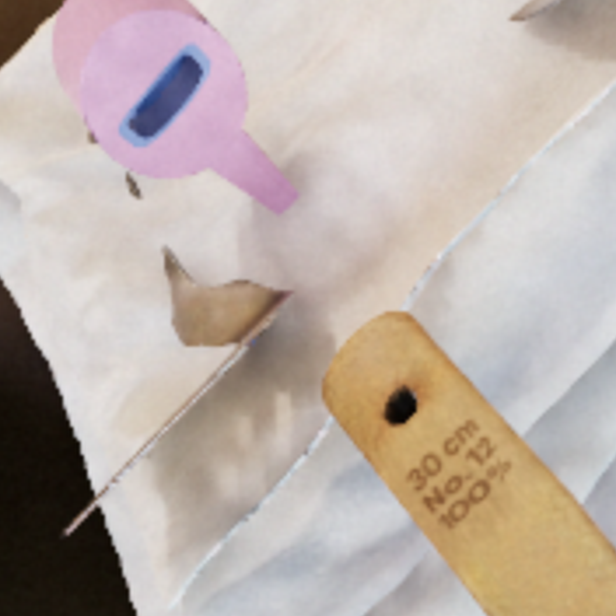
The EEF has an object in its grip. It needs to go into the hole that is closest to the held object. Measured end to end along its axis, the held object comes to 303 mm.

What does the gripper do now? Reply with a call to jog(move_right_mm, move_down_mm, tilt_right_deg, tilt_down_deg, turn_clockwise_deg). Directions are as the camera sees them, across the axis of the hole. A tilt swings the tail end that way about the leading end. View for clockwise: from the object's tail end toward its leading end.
jog(-0.2, -0.4, -4, -6, 0)
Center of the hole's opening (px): [167, 98]
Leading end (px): [358, 347]
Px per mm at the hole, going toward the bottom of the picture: 4.3
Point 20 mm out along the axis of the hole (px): [190, 129]
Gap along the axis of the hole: 124.6 mm
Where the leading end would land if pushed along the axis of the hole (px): [168, 99]
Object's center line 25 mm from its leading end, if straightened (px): [414, 420]
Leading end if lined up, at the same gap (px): [357, 346]
